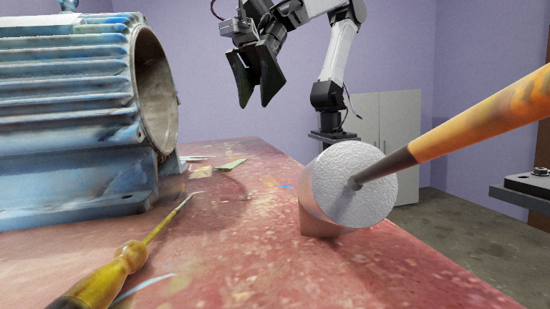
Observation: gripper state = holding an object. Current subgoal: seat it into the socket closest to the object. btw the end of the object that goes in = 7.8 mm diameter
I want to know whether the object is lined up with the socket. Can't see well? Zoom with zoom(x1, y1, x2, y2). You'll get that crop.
zoom(330, 140, 430, 240)
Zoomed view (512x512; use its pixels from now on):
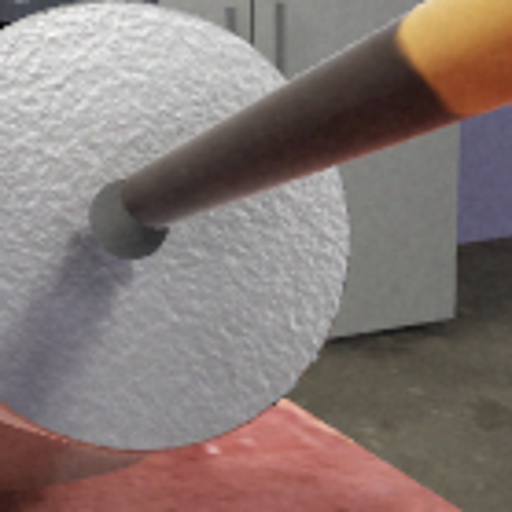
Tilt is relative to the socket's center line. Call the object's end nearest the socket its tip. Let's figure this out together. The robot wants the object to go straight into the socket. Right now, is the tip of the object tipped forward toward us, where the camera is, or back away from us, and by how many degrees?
Forward toward us, 4 degrees.
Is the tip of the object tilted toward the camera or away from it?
toward
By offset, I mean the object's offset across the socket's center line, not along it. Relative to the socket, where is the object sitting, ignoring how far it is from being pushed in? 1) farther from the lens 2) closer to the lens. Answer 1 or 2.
1
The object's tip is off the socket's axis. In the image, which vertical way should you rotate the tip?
Up
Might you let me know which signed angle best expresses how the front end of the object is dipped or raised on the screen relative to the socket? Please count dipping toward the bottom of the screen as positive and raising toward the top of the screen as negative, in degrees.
+5°
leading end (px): (145, 200)
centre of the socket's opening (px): (129, 219)
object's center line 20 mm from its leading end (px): (235, 158)
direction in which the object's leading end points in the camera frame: [-0.10, 0.28, 0.95]
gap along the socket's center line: 4 mm
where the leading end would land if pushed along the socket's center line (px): (132, 203)
